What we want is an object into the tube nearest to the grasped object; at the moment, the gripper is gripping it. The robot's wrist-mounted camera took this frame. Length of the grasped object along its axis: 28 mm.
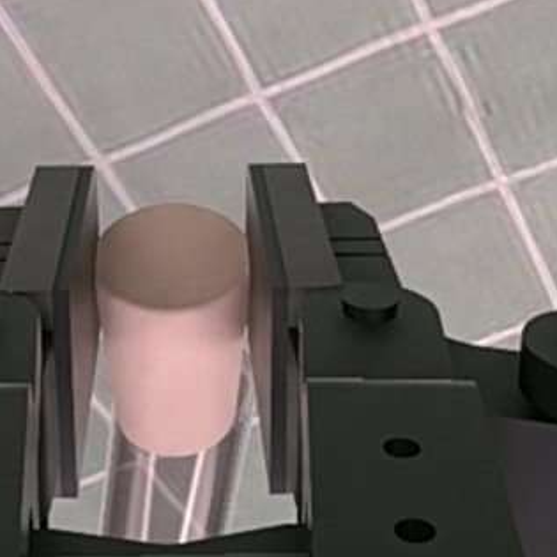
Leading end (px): (175, 411)
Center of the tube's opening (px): (188, 372)
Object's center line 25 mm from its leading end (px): (172, 271)
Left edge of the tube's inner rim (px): (124, 362)
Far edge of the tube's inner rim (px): (195, 327)
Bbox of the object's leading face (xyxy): [115, 365, 236, 459]
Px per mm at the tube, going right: 7.4
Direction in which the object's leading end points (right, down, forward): [-0.01, 0.78, 0.62]
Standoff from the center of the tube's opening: 1.2 mm
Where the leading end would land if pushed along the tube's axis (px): (175, 417)

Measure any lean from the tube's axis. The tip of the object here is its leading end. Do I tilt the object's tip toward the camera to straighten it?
Yes.

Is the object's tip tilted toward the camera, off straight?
No.

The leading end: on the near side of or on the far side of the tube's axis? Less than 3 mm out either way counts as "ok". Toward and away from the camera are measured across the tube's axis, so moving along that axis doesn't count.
Near side

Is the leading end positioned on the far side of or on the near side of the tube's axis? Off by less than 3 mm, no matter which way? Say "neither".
Near side

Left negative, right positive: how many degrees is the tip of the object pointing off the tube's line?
7°

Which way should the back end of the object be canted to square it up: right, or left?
It should be canted right.

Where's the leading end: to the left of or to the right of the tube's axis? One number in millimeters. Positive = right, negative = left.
-0.9

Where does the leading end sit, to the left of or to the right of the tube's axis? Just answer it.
Left
